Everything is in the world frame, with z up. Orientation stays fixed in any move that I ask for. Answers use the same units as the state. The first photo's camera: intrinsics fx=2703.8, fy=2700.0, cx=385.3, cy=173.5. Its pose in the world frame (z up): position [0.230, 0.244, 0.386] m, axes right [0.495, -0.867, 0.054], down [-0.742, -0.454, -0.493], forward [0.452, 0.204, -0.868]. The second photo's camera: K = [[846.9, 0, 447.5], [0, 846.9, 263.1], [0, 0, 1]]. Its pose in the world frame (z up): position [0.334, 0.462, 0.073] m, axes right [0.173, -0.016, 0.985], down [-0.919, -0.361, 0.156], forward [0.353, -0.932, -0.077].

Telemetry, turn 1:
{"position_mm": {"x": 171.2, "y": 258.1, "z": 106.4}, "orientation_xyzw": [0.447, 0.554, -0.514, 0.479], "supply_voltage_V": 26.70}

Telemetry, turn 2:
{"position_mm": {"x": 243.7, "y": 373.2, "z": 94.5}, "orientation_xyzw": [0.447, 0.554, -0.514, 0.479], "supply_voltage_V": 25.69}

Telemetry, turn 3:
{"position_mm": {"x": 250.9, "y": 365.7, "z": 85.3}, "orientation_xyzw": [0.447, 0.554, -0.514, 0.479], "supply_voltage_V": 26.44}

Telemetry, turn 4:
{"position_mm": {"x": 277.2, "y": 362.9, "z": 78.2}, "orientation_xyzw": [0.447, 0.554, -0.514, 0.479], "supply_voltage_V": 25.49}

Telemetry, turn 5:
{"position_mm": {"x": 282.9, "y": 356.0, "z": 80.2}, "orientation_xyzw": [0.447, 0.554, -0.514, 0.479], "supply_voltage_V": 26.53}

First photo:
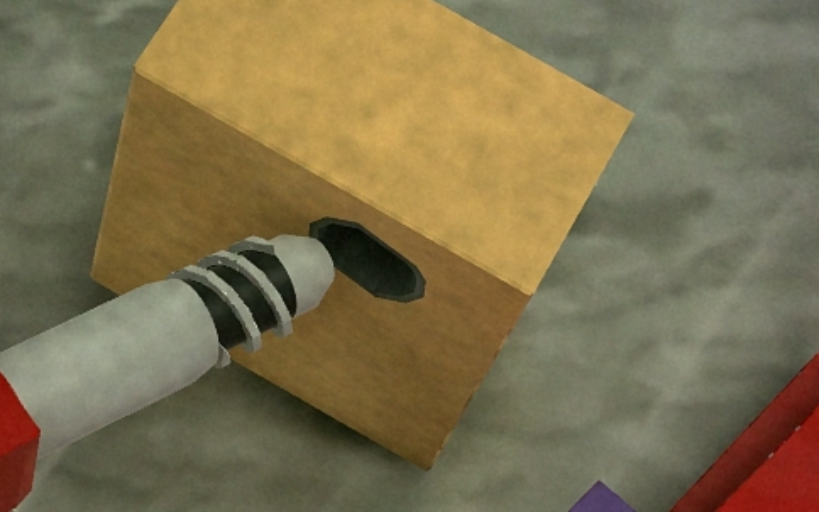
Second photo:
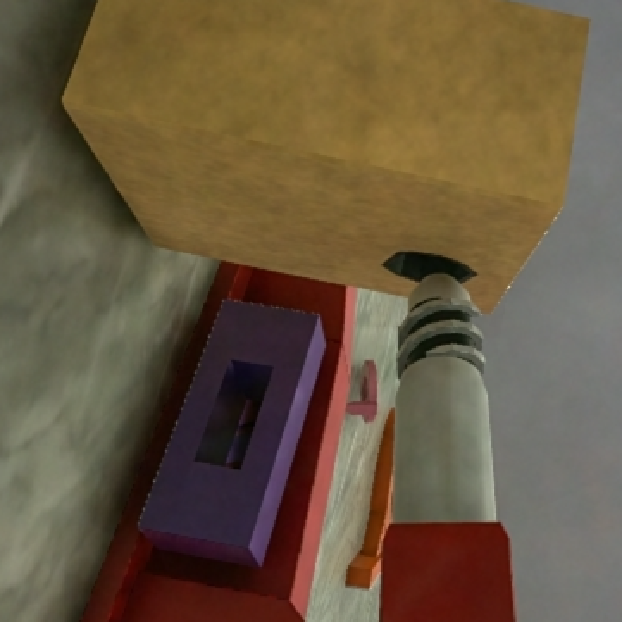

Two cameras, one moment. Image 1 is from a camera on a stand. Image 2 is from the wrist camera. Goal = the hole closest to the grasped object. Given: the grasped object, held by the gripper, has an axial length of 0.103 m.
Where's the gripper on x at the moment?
282.9
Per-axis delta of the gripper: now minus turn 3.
{"x": 32.0, "y": -9.7, "z": -5.1}
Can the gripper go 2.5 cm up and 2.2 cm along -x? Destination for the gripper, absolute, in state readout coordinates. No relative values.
{"x": 260.9, "y": 356.0, "z": 105.2}
